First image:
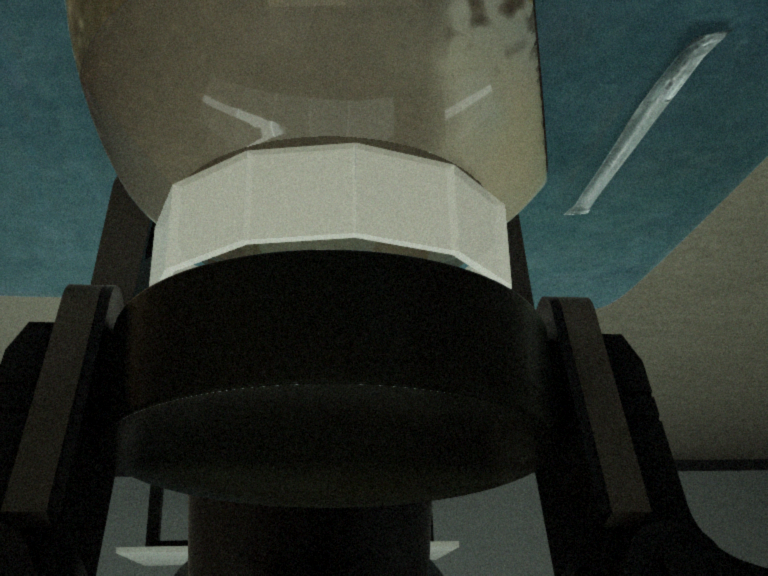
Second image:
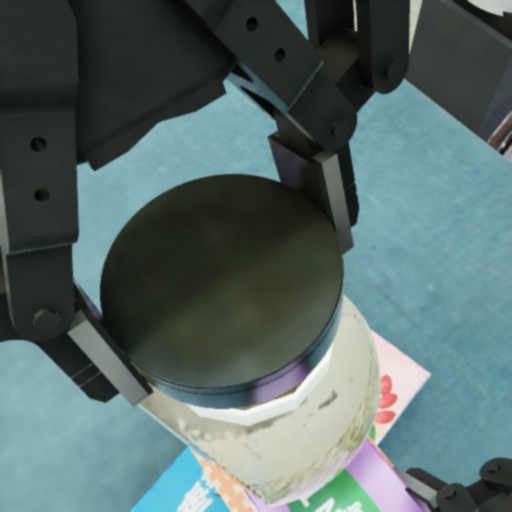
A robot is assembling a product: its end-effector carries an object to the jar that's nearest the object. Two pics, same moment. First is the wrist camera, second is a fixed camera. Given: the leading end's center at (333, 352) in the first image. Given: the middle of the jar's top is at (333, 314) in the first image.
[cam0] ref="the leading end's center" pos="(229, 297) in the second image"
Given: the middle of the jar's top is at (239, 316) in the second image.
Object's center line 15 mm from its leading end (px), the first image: (332, 447)
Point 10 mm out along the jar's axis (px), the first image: (333, 373)
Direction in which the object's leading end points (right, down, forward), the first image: [-0.02, -0.89, 0.45]
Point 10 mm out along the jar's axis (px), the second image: (236, 302)
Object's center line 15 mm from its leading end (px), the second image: (220, 271)
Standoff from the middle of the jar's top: 7.6 mm
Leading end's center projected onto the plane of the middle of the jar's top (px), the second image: (231, 307)
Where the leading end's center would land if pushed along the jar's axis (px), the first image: (333, 306)

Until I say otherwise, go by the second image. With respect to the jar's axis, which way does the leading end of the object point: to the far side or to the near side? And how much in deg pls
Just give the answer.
Near side, 3°

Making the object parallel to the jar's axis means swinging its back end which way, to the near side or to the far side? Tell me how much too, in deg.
Near side, 3°

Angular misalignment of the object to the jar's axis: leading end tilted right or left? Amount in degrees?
Right, 3°

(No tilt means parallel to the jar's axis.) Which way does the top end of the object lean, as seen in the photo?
Left

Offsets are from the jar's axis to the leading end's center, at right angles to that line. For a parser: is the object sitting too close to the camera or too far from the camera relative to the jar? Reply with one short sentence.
It is too far from the camera.

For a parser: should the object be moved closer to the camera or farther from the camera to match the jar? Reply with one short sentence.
It should be moved closer to the camera.

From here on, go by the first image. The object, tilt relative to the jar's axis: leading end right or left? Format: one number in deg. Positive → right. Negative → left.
1

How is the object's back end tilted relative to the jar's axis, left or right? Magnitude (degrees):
Left, 1°

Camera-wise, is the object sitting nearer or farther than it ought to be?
nearer

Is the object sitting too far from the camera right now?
No
